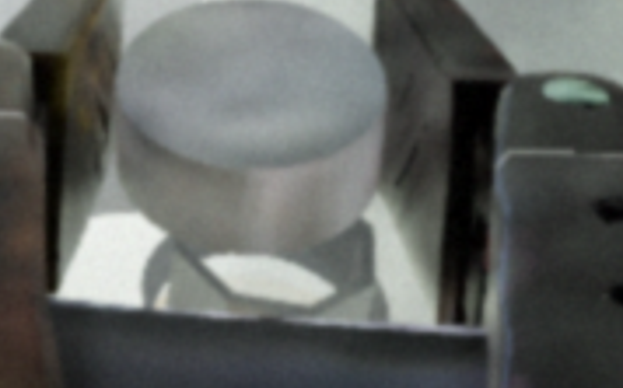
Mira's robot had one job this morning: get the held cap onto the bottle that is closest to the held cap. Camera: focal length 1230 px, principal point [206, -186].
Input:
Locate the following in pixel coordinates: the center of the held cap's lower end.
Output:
[248, 157]
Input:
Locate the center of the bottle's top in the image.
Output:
[276, 237]
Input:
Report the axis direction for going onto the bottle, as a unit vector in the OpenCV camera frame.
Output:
[-0.13, 0.92, 0.37]
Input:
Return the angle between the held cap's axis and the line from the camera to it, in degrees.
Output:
48°
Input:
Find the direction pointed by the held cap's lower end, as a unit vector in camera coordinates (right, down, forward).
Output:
[-0.01, 0.90, 0.44]
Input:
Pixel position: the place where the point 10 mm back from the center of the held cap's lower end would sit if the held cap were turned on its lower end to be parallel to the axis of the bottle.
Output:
[262, 77]
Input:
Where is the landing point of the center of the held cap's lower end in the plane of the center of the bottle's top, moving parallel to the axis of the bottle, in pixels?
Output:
[238, 217]
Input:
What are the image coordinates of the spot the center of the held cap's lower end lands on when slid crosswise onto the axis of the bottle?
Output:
[287, 177]
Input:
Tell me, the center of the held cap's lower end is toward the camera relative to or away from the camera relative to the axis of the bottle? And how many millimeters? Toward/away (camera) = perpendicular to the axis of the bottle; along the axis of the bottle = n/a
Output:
away, 2 mm
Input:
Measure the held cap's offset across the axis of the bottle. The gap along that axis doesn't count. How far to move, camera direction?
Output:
2 mm toward the camera.
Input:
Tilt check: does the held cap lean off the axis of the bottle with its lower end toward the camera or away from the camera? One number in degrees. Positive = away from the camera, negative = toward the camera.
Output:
+6
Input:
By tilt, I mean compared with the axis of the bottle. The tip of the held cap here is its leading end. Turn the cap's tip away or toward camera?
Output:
toward
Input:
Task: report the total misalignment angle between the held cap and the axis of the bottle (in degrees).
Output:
8°
